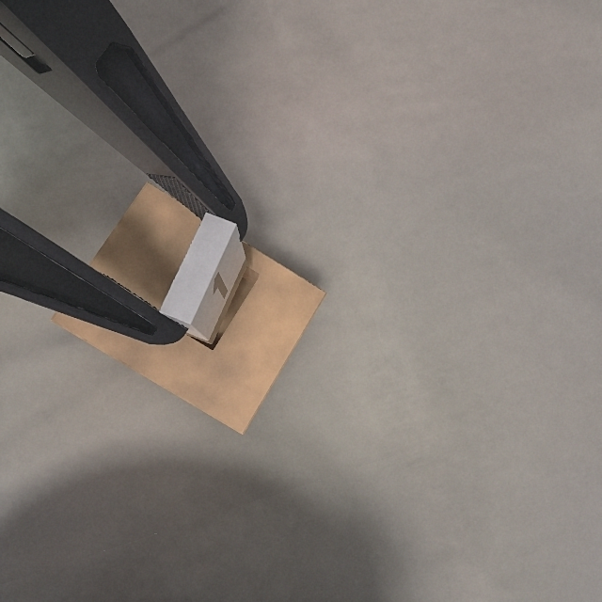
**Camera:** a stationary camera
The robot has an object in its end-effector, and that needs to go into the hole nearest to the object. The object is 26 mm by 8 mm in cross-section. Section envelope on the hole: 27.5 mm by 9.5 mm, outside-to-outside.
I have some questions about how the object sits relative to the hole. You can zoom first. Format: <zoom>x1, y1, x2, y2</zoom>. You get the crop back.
<zoom>150, 210, 320, 380</zoom>
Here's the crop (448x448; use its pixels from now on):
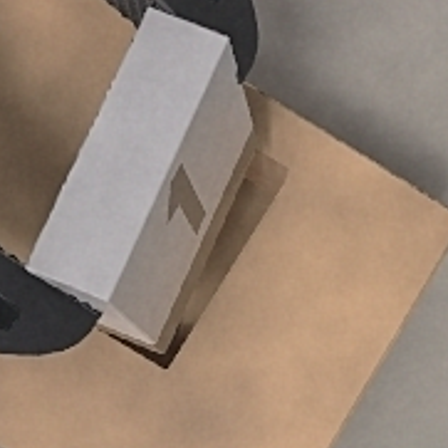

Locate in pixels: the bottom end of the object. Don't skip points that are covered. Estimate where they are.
x=182, y=237

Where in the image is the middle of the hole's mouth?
x=195, y=247

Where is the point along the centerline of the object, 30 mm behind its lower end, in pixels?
x=138, y=165

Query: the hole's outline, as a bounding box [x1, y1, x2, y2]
[95, 128, 291, 370]

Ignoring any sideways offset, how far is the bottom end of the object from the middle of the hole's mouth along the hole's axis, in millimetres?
Unclear from nearly end-on: probably 0 to 12 mm. A side view would help.

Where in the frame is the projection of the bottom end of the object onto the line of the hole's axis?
x=195, y=241

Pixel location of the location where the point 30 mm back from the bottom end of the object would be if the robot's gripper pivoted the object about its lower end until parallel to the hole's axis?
x=181, y=193

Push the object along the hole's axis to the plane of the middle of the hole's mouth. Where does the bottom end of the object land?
x=182, y=243

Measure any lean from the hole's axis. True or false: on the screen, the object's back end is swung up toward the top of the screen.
True

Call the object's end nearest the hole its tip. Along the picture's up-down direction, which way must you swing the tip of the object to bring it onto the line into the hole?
Upward

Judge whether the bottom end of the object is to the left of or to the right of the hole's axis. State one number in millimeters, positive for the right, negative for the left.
-2

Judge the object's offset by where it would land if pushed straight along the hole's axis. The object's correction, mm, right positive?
2 mm

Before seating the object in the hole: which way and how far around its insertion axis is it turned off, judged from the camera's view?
counterclockwise 8.3°

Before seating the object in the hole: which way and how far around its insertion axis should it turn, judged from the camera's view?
clockwise 8.3°

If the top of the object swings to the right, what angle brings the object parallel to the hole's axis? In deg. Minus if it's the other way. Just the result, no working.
7.6

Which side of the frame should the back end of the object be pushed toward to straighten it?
Right

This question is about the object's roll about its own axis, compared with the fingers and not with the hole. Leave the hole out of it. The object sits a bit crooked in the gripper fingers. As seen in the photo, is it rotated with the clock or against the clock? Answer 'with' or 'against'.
against

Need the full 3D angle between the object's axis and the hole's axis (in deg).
9.1°
